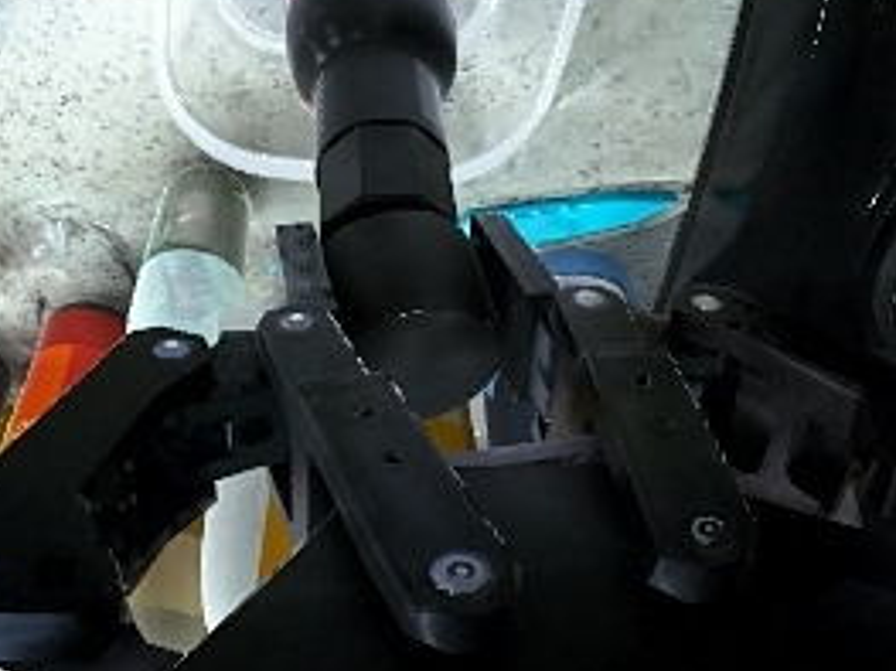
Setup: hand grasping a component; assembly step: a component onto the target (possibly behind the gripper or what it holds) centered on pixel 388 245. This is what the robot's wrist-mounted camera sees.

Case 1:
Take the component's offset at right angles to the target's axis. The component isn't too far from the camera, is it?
Yes, it is.

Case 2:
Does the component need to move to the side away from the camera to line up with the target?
No

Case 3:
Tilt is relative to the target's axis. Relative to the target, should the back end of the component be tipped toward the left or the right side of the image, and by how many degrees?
Toward the left side, 7 degrees
